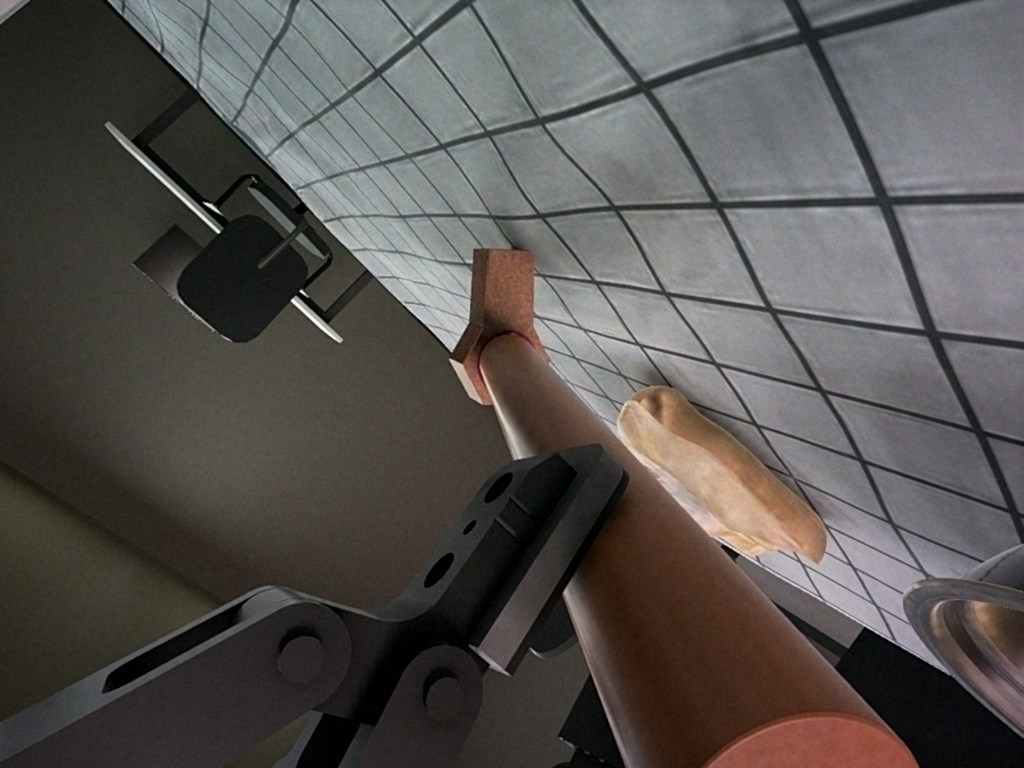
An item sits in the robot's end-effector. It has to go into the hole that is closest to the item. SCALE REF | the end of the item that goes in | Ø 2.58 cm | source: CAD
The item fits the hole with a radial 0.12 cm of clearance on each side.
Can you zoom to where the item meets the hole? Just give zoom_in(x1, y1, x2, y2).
zoom_in(400, 210, 640, 450)
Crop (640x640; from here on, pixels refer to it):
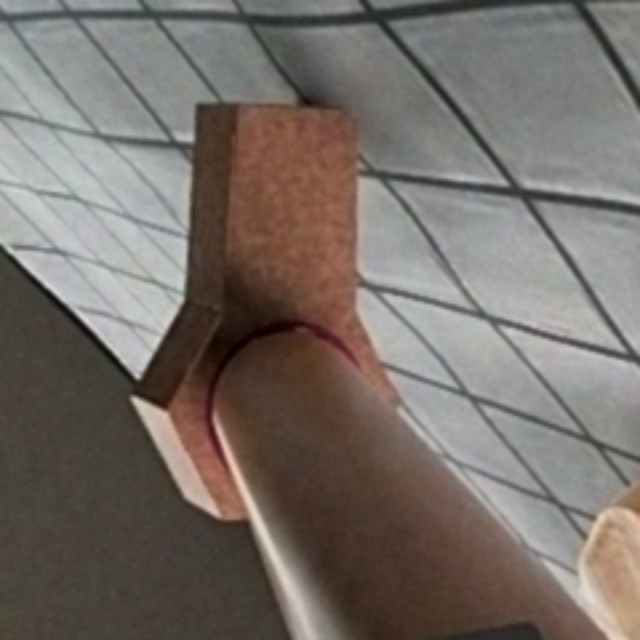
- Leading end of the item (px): (288, 407)
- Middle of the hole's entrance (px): (287, 408)
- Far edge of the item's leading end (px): (357, 436)
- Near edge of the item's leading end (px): (219, 377)
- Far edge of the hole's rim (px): (354, 434)
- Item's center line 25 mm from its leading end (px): (307, 436)
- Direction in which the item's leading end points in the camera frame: [-0.12, -0.21, 0.97]
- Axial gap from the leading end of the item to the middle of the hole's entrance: 7.3 mm
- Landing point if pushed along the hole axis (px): (271, 400)
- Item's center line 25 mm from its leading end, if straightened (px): (353, 432)
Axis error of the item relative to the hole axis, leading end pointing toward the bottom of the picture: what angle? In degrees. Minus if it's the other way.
-7
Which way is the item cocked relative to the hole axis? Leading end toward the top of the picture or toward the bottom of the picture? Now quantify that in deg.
7° up
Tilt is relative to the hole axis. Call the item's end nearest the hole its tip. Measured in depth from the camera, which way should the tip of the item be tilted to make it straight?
Toward the camera
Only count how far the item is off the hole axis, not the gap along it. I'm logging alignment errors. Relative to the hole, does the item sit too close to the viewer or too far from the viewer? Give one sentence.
It sits too close to the viewer.
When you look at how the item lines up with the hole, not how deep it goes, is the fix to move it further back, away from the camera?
Yes
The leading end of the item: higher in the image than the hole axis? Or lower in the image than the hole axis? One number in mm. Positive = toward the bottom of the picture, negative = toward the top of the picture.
-0.2
